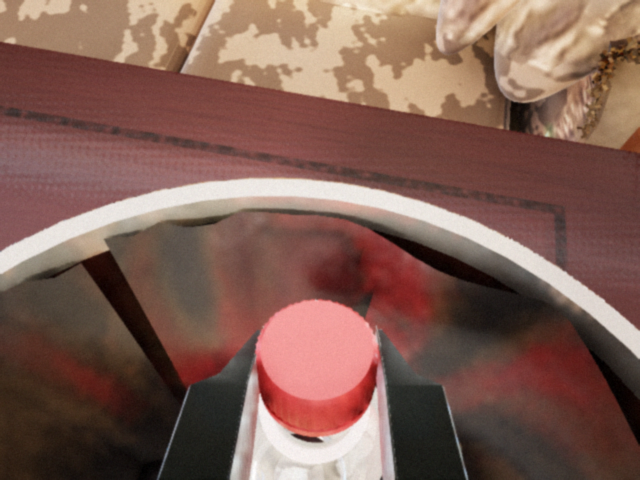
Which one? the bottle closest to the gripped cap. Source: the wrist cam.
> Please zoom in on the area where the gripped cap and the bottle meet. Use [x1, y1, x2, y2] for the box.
[190, 250, 420, 480]
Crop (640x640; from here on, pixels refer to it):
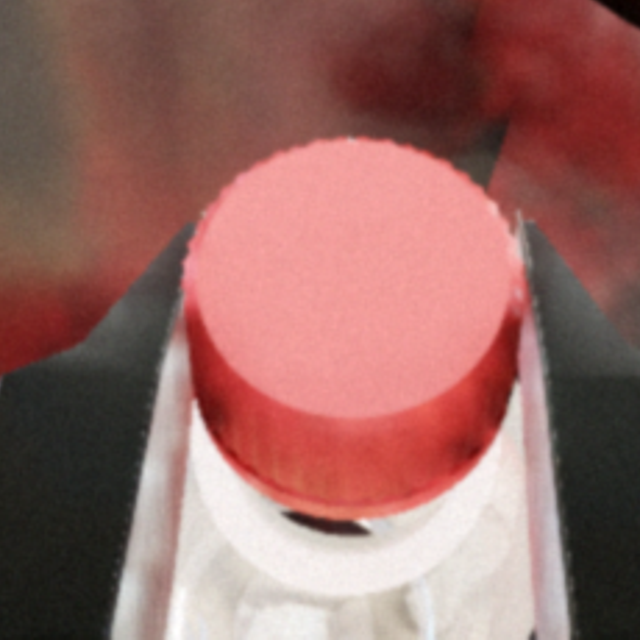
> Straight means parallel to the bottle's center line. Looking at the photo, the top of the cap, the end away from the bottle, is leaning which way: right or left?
left
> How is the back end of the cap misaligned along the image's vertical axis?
Tilted up
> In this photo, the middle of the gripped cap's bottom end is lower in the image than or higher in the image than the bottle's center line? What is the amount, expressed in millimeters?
2.2 mm higher
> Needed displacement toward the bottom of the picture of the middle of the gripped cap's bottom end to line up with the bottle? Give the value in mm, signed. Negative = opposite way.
+2.2
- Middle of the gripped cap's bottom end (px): [353, 362]
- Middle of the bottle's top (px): [346, 426]
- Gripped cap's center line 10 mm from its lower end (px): [353, 311]
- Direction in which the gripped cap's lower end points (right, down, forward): [0.00, 0.65, 0.76]
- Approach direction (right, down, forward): [-0.06, 0.49, 0.87]
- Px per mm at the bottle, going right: 9.6
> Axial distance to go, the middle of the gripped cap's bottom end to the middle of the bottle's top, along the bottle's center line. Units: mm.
Unclear from nearly end-on: probably 13 to 30 mm. A side view would settle it.
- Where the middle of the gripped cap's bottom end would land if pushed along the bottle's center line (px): [344, 405]
